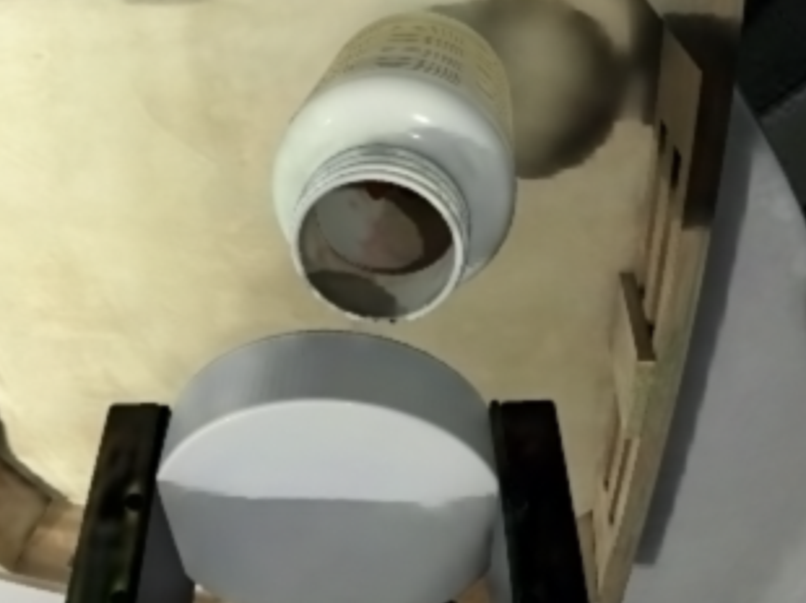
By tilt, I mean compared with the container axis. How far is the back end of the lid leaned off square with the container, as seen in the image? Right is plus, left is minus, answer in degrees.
8°
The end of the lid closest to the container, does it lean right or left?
It leans left.
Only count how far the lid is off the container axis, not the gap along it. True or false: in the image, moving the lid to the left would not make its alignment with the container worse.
True
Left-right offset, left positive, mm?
-1.9 mm
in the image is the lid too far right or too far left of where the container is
too far right
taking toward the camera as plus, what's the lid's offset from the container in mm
+12.3 mm
